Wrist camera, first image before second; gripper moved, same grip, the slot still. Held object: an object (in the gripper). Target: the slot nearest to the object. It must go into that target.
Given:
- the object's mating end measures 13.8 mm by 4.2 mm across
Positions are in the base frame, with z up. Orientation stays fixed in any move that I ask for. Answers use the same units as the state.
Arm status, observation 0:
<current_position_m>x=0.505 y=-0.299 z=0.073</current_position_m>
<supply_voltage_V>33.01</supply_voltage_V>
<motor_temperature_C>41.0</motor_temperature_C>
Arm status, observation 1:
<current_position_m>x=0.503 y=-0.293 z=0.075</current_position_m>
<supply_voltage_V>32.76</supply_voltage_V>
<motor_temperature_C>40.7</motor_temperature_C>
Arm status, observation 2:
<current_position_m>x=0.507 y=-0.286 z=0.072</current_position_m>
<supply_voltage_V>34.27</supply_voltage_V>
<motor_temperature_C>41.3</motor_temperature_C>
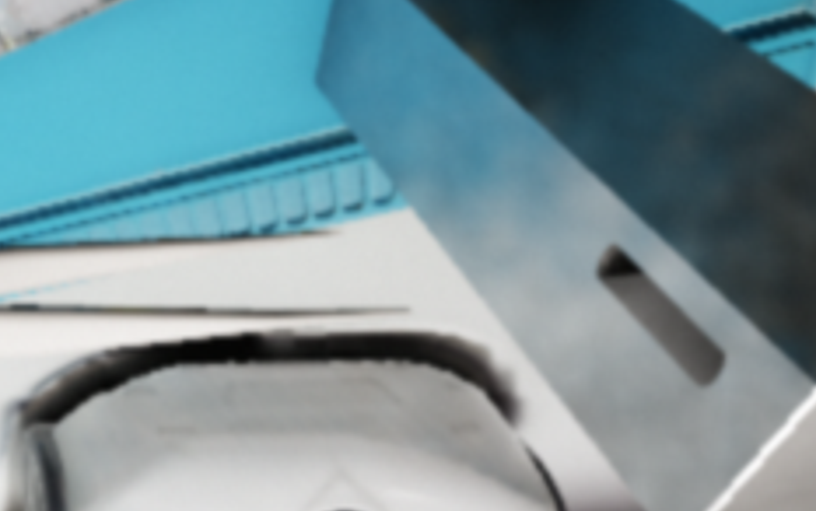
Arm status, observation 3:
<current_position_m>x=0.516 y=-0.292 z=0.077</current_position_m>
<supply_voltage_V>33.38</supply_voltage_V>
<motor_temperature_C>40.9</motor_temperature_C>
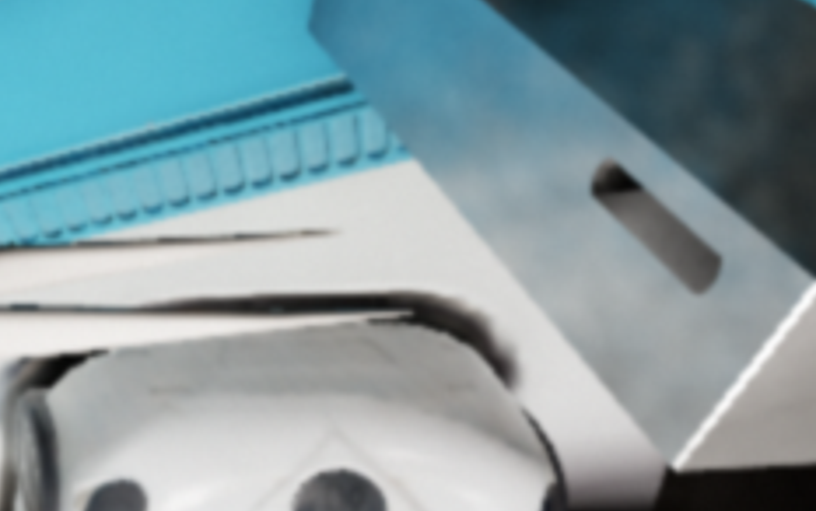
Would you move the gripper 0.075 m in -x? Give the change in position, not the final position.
x=-0.075 y=0.000 z=0.000
